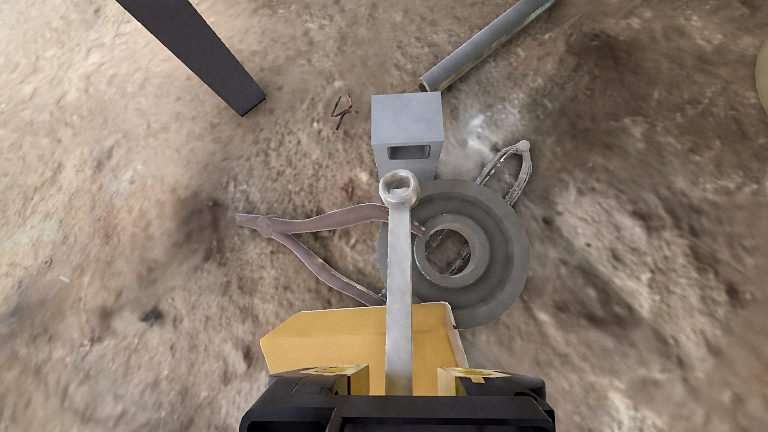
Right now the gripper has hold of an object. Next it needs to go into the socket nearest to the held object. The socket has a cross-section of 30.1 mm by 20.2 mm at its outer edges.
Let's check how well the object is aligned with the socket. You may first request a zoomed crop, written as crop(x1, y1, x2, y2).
crop(260, 120, 470, 330)
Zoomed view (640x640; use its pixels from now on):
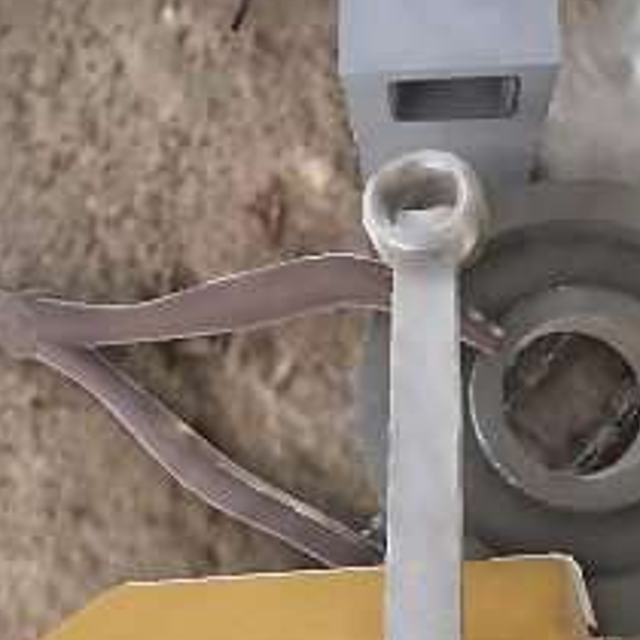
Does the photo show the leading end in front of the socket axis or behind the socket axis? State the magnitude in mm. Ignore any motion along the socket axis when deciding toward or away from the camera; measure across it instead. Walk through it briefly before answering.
Leading end at [425, 167], socket at [453, 100]
Gap along the axis ≈ 20.3 mm
Pushed straight in, it lands at [423, 92]
Its miss has a component of 9.4 px toward the viewer
Scale that way ≈ 1.95 px/mm
Offset = 9.4 / 1.95 = 4.8 mm
Final answer: 4.8 mm in front
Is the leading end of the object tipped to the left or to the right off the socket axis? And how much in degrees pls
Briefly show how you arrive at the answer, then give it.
Leading end at [425, 167]
50 mm back along its center line: [428, 356]
If it were straight, that would be at [430, 371]
The difference has a component of 0.2 px to the left
At about 4.56 px/mm, that's 0.2 / 4.56 = 0.0 mm
Its rear end leans asin(0.0 / 50) = 0° that way
Final answer: 0°
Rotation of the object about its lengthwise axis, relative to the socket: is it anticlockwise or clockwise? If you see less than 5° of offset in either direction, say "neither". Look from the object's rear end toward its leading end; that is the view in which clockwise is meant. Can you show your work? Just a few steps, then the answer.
Across its leading end, its midline runs from [400, 170] to [450, 164]
Matched to the socket, that would run from [400, 168] to [450, 166]
So it's rolled about 9° anticlockwise
Final answer: anticlockwise
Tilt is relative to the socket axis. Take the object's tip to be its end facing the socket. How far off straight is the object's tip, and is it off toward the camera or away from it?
13°, away from the camera
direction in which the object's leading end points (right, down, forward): [0.01, -0.88, 0.47]
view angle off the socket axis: 62°
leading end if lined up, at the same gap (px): [456, 174]
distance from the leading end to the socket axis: 8.9 mm
